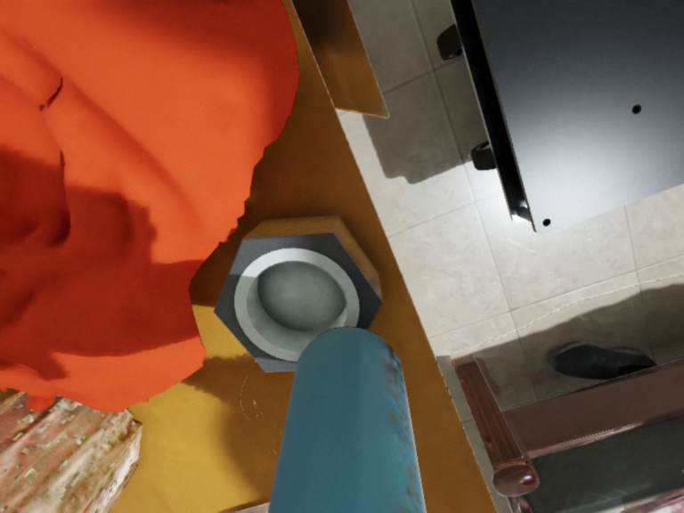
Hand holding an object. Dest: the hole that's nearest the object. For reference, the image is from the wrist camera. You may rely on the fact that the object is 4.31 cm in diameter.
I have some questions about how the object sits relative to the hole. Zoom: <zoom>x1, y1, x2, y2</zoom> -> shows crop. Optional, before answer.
<zoom>140, 133, 520, 513</zoom>
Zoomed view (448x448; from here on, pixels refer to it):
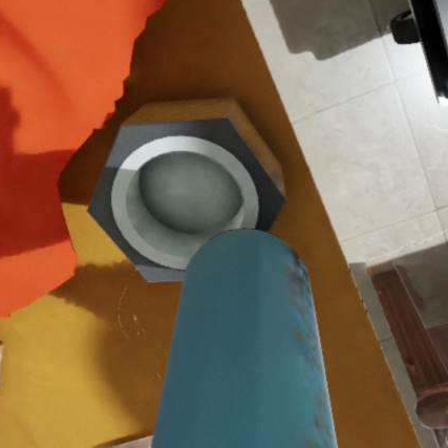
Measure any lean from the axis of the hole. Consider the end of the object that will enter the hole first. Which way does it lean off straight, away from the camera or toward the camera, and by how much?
Toward the camera, 6°
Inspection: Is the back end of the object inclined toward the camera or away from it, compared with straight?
The back end is inclined 6° away from the camera.
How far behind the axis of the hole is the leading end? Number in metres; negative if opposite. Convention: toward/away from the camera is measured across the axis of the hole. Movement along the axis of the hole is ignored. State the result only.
0.0084
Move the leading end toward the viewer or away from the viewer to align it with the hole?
toward
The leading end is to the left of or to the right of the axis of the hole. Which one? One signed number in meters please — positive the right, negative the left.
0.0277
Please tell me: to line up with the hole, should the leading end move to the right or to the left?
left
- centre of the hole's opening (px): [184, 206]
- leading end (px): [246, 271]
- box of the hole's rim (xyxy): [125, 151, 243, 257]
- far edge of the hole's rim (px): [176, 256]
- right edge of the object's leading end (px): [299, 280]
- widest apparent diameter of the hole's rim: 119 px
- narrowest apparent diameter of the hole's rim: 105 px
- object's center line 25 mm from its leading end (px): [245, 329]
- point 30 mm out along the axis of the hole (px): [169, 247]
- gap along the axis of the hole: 0.0232 m
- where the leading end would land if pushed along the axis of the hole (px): [247, 237]
